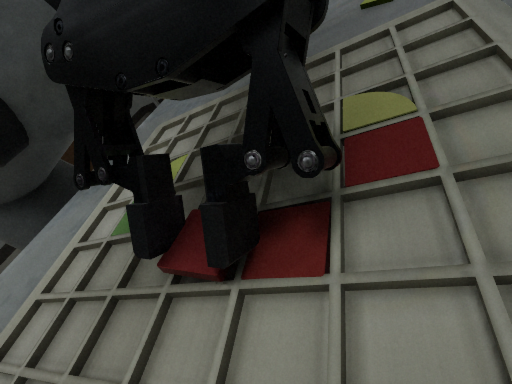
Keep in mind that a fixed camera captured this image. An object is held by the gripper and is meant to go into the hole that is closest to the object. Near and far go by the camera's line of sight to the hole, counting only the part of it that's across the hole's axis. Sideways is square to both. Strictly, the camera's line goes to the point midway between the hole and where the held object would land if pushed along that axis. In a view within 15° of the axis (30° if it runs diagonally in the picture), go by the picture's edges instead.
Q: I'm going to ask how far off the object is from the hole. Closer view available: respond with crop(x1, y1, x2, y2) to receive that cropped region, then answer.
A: crop(150, 170, 300, 320)
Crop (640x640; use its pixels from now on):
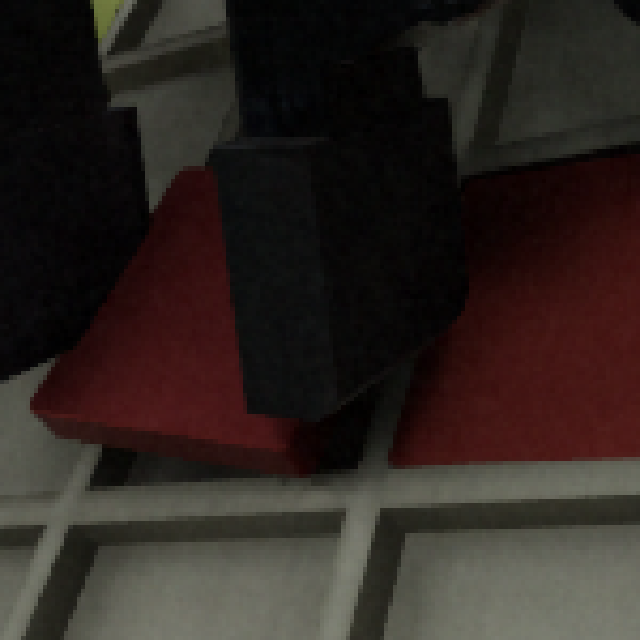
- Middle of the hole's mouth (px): (264,331)
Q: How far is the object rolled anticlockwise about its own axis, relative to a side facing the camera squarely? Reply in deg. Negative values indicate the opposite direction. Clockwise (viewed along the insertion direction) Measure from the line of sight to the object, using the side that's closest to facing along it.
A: 35
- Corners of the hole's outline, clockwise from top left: (195,228), (436,179), (358,471), (83,491)
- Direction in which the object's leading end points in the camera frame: [0.36, 0.71, 0.60]
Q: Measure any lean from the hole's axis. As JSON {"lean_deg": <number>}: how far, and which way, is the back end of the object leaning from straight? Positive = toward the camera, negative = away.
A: {"lean_deg": 4}
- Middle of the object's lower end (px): (247,316)
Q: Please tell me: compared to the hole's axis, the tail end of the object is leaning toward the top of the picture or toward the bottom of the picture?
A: Up
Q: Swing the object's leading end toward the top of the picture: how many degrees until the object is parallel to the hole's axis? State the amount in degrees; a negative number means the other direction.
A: 6
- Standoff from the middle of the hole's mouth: 2.4 mm
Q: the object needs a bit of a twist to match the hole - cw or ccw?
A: ccw
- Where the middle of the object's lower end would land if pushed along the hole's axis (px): (264,332)
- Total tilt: 7 degrees
